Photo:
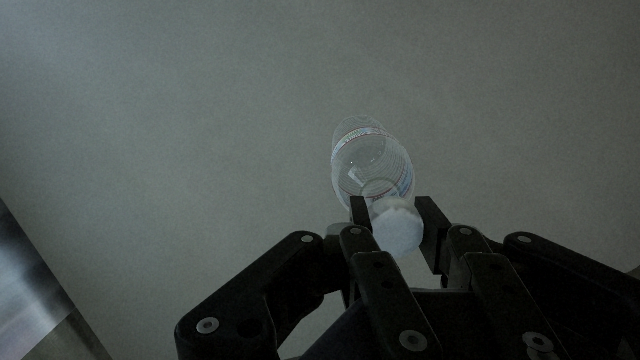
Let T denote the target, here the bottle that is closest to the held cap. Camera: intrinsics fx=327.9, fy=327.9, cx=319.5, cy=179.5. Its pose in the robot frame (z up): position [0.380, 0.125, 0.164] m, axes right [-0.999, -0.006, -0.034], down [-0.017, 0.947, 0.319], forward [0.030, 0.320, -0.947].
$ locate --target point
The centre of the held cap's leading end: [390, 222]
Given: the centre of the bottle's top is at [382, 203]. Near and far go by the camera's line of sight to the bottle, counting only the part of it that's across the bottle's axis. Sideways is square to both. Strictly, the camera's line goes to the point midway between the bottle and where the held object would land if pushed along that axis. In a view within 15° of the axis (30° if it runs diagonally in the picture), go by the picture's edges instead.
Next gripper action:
Shift the held cap 6.7 mm farther from the camera. Then slide it straight on.

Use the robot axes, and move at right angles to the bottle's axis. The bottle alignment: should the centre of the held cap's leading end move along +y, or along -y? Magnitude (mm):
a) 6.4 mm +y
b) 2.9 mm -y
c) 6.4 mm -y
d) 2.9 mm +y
a

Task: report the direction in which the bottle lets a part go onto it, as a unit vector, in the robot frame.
[0.00, 0.00, -1.00]

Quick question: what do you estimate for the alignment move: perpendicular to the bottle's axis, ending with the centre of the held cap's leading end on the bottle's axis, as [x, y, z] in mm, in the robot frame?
[-2.3, 6.4, 0.0]

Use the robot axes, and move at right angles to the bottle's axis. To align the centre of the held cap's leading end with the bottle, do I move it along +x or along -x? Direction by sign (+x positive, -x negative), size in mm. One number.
-2.3

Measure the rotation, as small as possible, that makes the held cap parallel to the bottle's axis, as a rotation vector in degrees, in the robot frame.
[1, 1, 0]
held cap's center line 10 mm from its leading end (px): [394, 232]
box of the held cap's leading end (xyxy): [361, 195, 419, 247]
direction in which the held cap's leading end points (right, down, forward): [0.02, -0.33, 0.94]
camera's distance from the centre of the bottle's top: 20.4 cm
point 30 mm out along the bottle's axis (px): [390, 225]
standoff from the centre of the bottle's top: 39.1 mm
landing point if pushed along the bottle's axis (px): [379, 193]
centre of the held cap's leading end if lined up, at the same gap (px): [393, 234]
